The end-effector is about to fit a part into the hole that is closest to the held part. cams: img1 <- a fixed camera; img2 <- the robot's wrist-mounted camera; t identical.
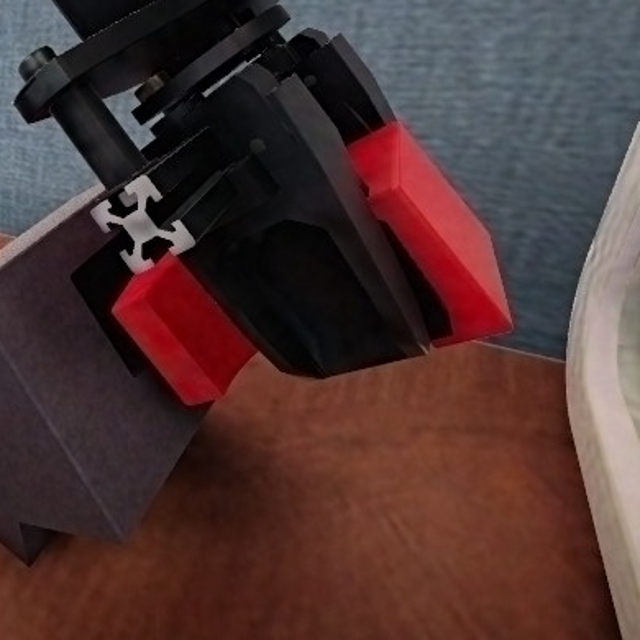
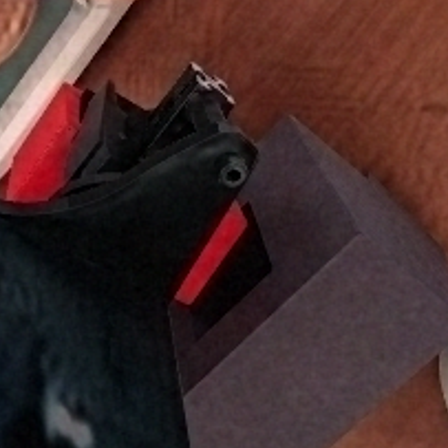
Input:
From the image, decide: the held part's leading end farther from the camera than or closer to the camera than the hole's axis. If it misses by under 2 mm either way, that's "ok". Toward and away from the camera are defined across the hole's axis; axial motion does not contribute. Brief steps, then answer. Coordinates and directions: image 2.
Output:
Image 2: leading end at (207, 233), hole at (224, 266)
Image 1: leading end at (167, 320), hole at (134, 294)
Let g be the gap along the axis, d the offset away from image 2's camera, and s the offset downward in image 2
s ≈ -4.4 mm
In image 2 it looks 8.5 mm out along the axis: 0.84 g + 0.54 d + 0.01 s = 8.5
In image 1 it looks 8.0 mm across the axis (down is positive): 0.68 d - 0.73 s = 8.0
Solving: g = 5.6 mm, d = 7.0 mm
So: farther
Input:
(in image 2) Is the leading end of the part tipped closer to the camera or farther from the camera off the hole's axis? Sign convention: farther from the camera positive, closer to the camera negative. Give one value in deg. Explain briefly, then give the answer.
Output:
If it were straight, the part would be seen about 60° from end-on
It's seen about 59° from end-on
Its rear end leans 60 - 59 = 1° closer to the camera, so its leading end points farther from the camera
So: +1
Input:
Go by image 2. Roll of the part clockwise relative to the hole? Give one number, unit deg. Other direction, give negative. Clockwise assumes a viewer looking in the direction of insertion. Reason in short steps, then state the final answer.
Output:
Across its leading end, its midline runs from (180, 271) to (234, 195)
Matched to the hole, that would run from (179, 268) to (236, 198)
So it's rolled about 6° counterclockwise
So: -6
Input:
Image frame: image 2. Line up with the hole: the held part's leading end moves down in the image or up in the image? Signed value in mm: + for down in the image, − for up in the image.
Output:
+4.4
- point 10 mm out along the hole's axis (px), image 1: (164, 285)
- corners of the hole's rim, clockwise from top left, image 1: (68, 276), (133, 220), (191, 309), (134, 379)
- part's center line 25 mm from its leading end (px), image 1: (260, 284)
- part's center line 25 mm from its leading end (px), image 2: (139, 196)
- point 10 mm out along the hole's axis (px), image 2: (198, 247)
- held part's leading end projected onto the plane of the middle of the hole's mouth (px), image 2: (221, 244)
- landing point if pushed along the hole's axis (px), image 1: (150, 323)
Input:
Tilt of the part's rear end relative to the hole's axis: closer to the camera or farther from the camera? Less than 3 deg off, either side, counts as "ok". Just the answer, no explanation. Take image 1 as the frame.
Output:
farther
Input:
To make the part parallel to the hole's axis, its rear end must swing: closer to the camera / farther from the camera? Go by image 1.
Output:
closer
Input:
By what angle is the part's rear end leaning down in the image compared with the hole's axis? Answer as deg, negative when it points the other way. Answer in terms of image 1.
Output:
-6
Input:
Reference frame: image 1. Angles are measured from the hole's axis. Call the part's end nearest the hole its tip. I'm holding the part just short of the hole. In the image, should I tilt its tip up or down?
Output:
Up
